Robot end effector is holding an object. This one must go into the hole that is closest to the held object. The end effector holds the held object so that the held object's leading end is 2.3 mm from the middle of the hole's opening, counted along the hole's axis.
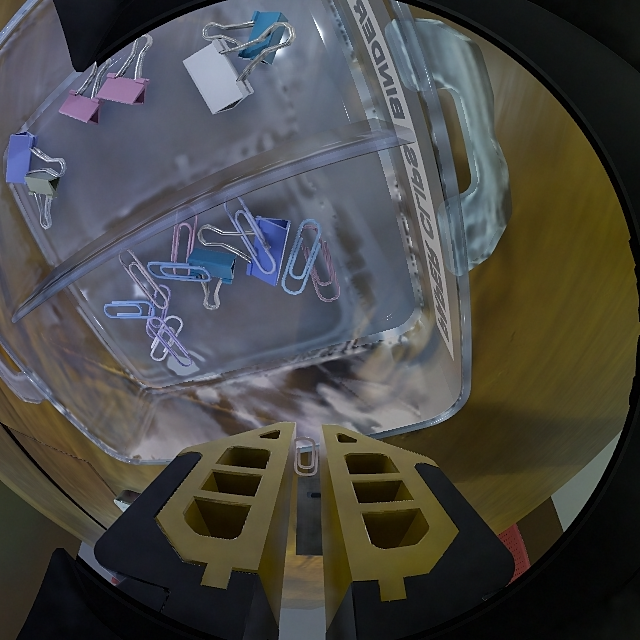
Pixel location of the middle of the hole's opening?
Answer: (319, 494)
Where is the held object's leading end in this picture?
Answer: (305, 475)
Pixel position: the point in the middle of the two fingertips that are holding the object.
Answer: (306, 434)
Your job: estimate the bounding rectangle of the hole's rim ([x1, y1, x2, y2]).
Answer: [306, 491, 331, 497]
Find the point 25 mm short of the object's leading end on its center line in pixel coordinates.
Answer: (306, 443)
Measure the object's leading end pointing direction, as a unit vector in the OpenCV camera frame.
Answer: [-0.04, 0.78, 0.62]
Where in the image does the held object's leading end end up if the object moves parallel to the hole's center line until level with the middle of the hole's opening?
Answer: (306, 475)
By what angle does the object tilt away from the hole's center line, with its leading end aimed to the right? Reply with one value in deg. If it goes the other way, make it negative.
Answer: -6
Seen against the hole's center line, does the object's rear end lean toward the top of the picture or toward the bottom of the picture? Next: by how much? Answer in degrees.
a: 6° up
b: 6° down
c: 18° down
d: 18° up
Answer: d
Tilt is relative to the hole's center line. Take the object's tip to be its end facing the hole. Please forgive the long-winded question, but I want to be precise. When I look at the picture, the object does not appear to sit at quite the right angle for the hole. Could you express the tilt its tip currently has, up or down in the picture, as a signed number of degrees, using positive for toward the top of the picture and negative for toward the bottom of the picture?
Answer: -18°
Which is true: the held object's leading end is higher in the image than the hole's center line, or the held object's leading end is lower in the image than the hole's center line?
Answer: Higher
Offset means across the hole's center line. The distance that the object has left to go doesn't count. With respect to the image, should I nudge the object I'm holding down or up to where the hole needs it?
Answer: down
